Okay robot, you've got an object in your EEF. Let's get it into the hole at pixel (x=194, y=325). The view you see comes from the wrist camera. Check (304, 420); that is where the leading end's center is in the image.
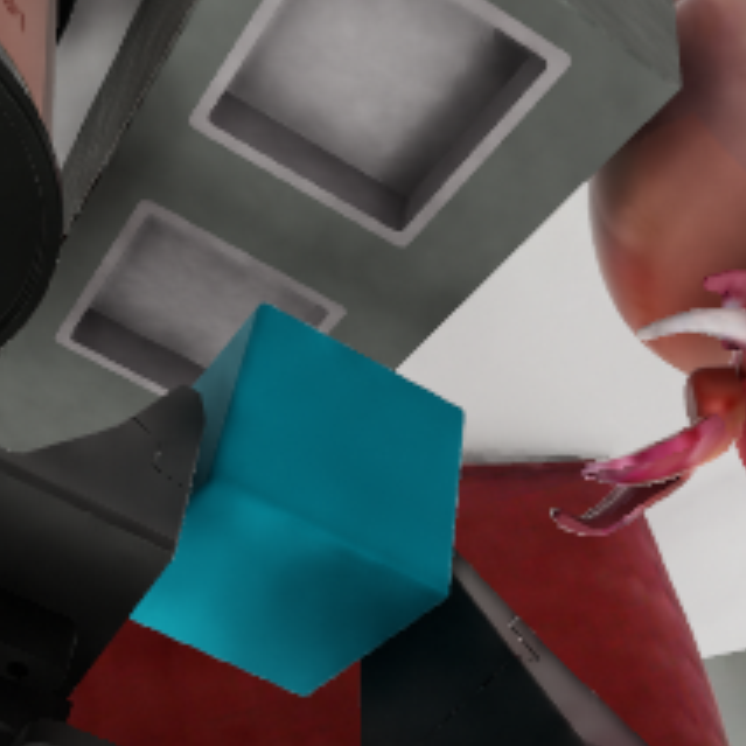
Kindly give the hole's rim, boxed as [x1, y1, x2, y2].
[68, 204, 330, 426]
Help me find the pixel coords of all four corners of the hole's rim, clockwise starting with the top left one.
(152, 204), (330, 312), (229, 426), (68, 337)
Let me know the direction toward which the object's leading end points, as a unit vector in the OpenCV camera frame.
[0.18, -0.73, 0.66]
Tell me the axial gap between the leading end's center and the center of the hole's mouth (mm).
38.1 mm
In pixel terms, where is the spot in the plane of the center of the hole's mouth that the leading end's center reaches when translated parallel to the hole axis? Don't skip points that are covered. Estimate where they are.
(337, 288)
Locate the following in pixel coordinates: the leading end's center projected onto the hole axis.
(145, 453)
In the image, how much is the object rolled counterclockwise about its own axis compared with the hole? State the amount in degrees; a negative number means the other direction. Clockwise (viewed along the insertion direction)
0
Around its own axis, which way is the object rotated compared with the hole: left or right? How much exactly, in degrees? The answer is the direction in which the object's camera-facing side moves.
0°
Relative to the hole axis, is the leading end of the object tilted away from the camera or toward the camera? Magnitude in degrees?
0°
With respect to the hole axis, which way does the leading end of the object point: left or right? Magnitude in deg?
0°
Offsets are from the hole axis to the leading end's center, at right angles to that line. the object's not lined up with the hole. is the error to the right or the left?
to the right
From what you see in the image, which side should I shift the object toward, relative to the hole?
The left
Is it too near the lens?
Yes
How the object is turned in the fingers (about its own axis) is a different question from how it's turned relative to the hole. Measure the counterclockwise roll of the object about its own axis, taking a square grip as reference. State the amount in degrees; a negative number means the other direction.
0
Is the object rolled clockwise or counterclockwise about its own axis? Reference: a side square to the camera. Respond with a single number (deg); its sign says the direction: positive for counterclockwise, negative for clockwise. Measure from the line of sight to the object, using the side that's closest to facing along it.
-21
